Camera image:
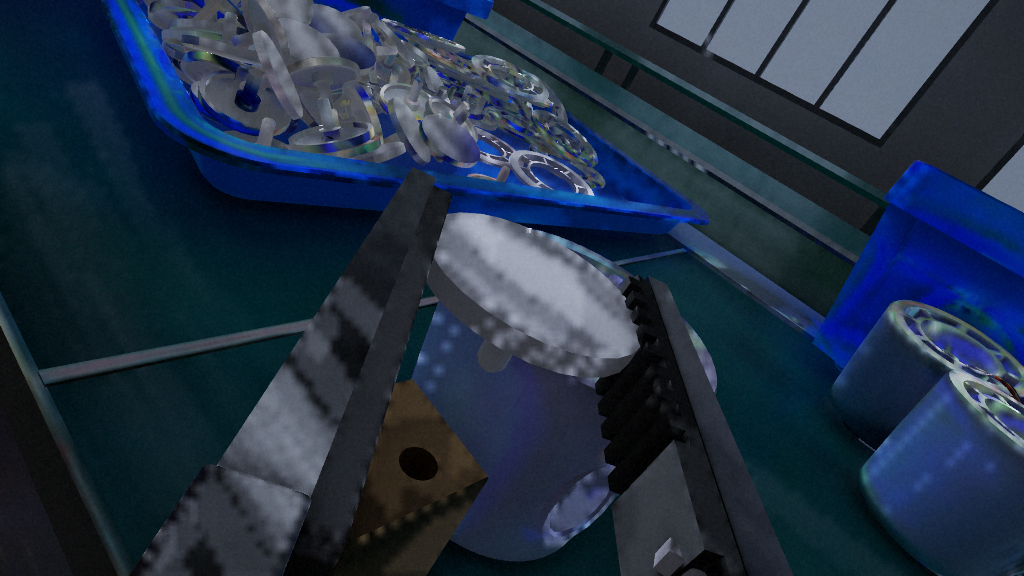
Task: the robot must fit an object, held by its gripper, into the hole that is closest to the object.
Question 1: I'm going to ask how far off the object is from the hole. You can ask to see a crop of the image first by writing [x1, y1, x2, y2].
[340, 266, 650, 576]
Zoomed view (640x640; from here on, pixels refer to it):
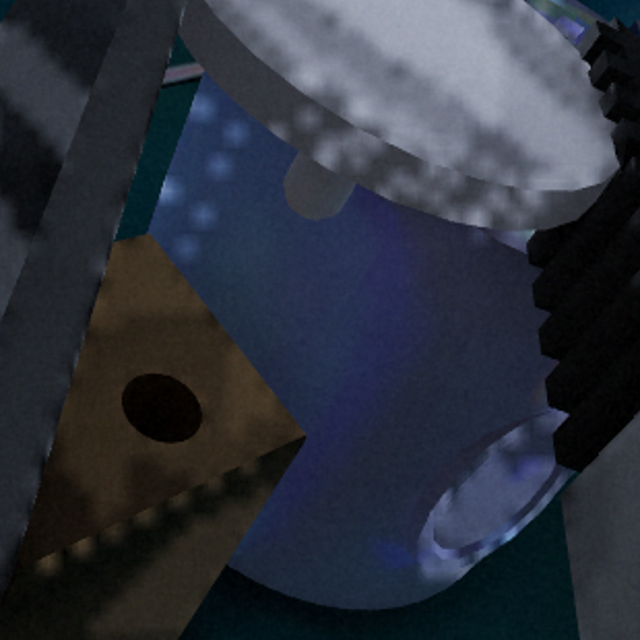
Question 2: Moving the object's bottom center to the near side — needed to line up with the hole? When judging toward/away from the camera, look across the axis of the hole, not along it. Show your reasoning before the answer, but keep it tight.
Bottom at x=306, y=204, hole at x=162, y=407
Gap along the axis ≈ 20.9 mm
Pushed straight in, it lands at x=199, y=395
Its miss has a component of 28.8 px to the far side
Scale that way ≈ 9.6 px/mm
Offset = 28.8 / 9.6 = 3.0 mm
Answer: yes
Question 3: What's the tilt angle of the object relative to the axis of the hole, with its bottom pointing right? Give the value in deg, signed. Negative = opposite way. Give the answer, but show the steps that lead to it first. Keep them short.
Bottom at x=306, y=204
10 mm back along its center line: x=368, y=95
If it were straight, that would be at x=367, y=97
The difference has a component of 1.0 px right
At about 14.79 px/mm, that's 1.0 / 14.79 = 0.1 mm
Its tail end leans asin(0.1 / 10) = 1° that way, so its bottom points left
Answer: -1
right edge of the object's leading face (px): x=334, y=220
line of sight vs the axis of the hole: 44°
